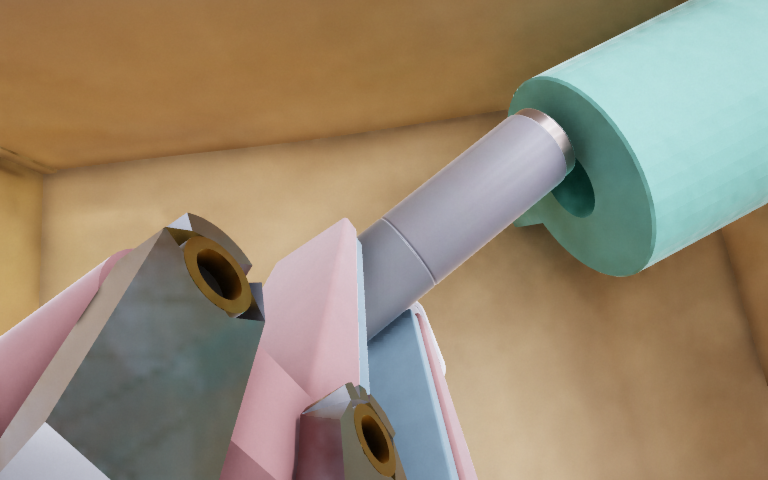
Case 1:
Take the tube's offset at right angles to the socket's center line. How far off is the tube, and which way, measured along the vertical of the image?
13 mm toward the top
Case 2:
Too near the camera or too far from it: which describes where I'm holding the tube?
Too near the camera.
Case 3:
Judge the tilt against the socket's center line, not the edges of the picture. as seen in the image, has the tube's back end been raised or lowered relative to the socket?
it's been lowered.
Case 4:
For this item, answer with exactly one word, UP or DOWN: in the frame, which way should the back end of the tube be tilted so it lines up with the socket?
UP
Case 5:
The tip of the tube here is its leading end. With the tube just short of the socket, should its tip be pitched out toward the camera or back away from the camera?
Out toward the camera
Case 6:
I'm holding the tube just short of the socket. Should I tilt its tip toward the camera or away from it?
Toward the camera.
